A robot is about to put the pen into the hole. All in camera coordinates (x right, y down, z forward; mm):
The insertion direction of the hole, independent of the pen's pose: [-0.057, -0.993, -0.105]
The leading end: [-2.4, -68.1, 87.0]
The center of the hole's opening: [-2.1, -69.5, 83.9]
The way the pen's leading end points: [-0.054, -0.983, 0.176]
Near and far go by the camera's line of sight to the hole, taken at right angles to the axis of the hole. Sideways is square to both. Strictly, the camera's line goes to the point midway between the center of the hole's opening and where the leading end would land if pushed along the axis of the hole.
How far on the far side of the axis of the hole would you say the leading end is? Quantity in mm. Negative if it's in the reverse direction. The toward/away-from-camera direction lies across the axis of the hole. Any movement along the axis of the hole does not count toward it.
2.9
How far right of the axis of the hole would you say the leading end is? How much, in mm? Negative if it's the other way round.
-0.4
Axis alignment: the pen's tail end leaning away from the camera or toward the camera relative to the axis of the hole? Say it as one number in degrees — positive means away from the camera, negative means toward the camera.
-16
